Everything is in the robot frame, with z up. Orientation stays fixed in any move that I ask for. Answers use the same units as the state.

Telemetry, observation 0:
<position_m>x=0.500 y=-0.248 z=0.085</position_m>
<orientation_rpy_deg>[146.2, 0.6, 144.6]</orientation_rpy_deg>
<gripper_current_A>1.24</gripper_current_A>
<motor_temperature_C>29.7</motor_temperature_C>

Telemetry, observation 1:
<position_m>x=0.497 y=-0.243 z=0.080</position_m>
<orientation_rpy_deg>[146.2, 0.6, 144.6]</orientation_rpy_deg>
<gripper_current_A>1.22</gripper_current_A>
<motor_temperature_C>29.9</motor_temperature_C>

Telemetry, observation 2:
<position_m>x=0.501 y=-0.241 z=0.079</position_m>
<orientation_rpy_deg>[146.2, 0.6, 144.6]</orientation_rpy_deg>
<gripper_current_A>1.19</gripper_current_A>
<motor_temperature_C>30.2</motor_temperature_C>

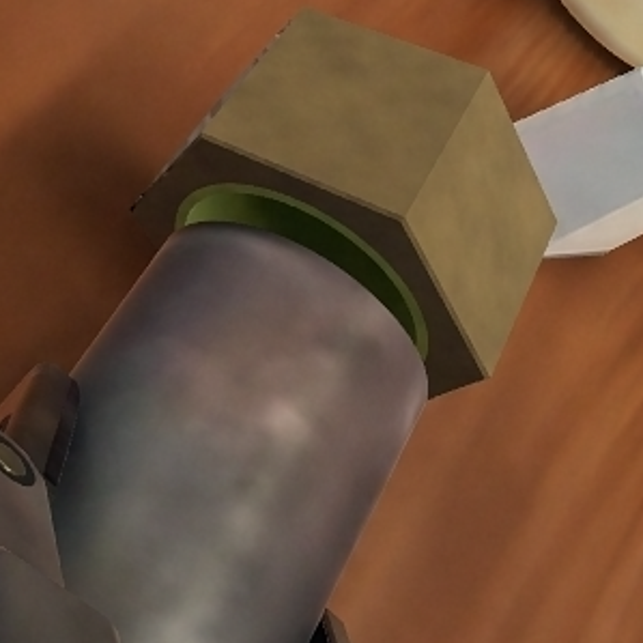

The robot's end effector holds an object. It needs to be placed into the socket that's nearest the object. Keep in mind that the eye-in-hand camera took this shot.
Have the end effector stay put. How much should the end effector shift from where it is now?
x=0.000 y=0.000 z=0.000
